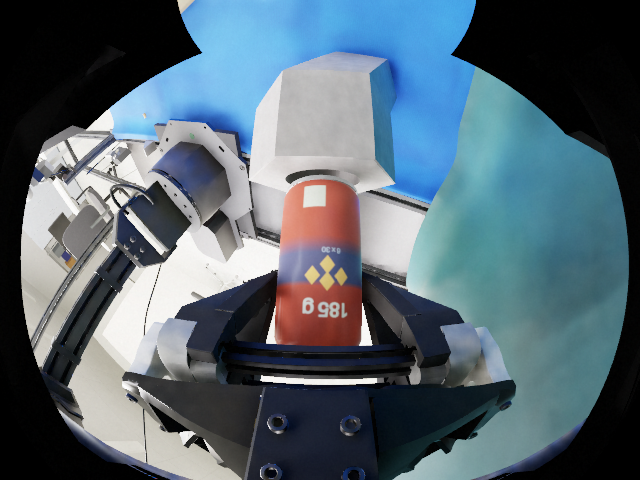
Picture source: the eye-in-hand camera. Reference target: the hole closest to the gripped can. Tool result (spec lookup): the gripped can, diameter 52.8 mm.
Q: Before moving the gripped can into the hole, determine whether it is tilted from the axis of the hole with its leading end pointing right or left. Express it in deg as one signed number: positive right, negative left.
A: +1
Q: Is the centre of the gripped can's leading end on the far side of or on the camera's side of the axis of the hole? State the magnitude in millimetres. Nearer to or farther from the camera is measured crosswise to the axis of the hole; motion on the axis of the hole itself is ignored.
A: Unclear from this view: probably between 7 mm to the camera's side and 5 mm to the far side. A closer look or another angle would help.
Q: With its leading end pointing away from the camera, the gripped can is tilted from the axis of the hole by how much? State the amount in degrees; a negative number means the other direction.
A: +18
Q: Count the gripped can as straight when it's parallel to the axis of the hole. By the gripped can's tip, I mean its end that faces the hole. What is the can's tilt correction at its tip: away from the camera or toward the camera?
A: The tip needs 18° toward the camera.
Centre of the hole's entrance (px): [322, 180]
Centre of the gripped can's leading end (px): [322, 194]
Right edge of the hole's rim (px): [359, 181]
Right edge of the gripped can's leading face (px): [357, 196]
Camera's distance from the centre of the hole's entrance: 17.7 cm
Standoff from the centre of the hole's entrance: 10 mm
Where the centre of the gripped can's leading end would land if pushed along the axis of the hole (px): [322, 180]
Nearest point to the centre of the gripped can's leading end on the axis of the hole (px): [322, 194]
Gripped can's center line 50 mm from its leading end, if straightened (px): [320, 265]
